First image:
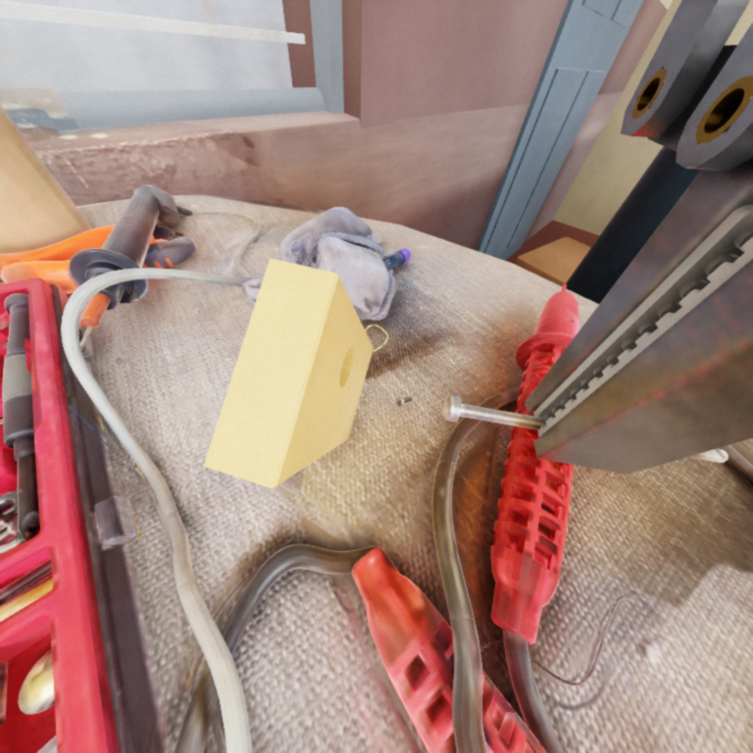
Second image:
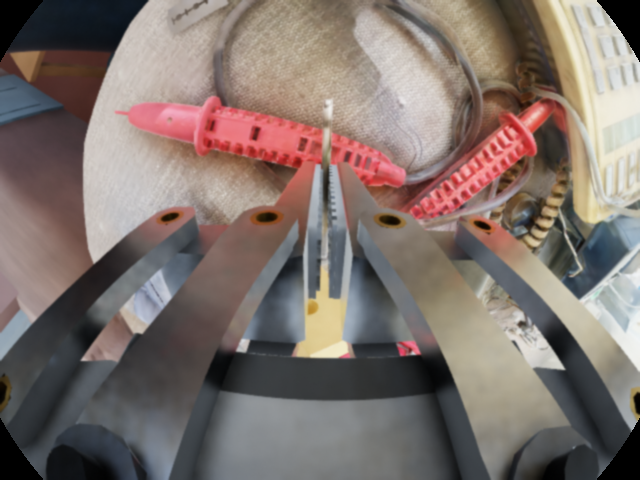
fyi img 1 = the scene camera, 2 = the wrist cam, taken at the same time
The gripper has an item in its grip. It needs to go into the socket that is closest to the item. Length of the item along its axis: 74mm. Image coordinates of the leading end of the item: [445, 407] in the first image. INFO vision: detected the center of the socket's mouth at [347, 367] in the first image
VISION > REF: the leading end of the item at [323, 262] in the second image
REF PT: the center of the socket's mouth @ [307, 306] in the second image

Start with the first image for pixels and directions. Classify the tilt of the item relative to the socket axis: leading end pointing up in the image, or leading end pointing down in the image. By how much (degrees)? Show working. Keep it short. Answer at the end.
Leading end at [445, 407]
50 mm back along its center line: [630, 440]
If it were straight, that would be at [636, 458]
The difference has a component of 16.5 px up in the image
At about 3.78 px/mm, that's 16.5 / 3.78 = 4.4 mm
Its back end leans asin(4.4 / 50) = 5° that way, so its leading end points down in the image
Answer: down, 5 deg
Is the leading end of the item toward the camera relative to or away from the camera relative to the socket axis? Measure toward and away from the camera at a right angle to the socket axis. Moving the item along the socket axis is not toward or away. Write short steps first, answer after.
The first image: leading end at [445, 407], socket at [347, 367]
The second image: leading end at [323, 262], socket at [307, 306]
Let g be the gap along the axis, d the offset away from the first image's camera, and s the offset downward in the first image
s ≈ 3.9 mm
In the first image it looks 29.3 mm out along the axis: 0.97 g + 0.23 d - 0.01 s = 29.3
In the second image it looks 4.8 mm across the axis (right is positive): -0.63 d + 0.78 s = 4.8
Solving: g = 30.9 mm, d = -2.8 mm
Answer: toward
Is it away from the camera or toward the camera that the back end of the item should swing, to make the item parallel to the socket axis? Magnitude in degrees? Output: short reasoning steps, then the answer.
Leading end at [445, 407]
50 mm back along its center line: [630, 440]
If it were straight, that would be at [636, 458]
The difference has a component of 9.3 px away from the camera
At about 3.36 px/mm, that's 9.3 / 3.36 = 2.8 mm
Its back end leans asin(2.8 / 50) = 3° that way, so its leading end points toward the camera
Answer: toward, 3 deg
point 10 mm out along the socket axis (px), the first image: [378, 375]
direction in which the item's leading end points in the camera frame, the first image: [-0.98, -0.17, 0.06]
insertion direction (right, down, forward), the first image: [-0.96, -0.25, 0.12]
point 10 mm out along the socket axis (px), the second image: [309, 293]
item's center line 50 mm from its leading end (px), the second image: [326, 158]
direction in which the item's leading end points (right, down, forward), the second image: [-0.02, 0.86, 0.50]
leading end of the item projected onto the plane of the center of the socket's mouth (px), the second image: [315, 307]
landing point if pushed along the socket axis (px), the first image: [341, 379]
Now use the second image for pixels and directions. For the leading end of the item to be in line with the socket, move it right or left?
left
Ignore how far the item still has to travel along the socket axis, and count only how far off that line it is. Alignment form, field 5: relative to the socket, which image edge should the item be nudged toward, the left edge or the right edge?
Left edge
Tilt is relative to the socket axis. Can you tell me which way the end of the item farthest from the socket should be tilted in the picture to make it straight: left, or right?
Right
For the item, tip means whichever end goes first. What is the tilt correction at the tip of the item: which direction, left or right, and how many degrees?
Left, 6°
